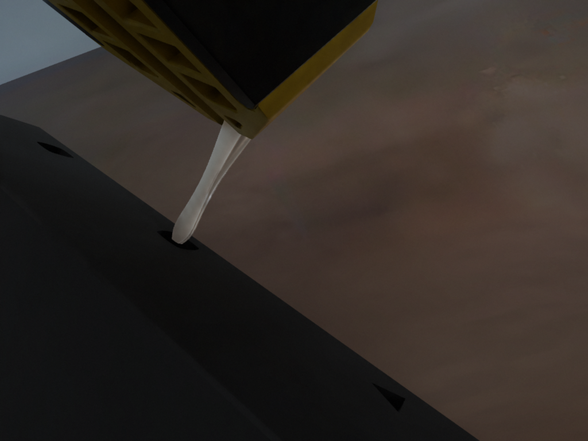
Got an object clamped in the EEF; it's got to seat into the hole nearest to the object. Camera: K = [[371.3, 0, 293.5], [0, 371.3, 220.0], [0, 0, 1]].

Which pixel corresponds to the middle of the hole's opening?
[178, 240]
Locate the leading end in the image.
[177, 241]
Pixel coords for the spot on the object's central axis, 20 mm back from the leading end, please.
[211, 179]
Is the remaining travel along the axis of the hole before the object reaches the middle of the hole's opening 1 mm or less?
yes
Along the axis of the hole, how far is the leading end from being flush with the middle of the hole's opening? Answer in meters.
0.0002 m
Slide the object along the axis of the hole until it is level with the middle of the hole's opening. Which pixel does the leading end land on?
[176, 242]
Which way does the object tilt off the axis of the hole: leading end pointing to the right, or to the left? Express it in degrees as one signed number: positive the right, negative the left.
-3
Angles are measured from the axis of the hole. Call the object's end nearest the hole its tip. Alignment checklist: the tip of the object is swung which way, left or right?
left
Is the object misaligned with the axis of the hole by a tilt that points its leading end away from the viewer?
no
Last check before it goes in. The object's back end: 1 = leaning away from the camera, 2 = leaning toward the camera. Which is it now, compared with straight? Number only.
1
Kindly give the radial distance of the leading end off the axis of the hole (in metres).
0.0023
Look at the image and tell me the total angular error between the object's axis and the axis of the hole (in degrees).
5
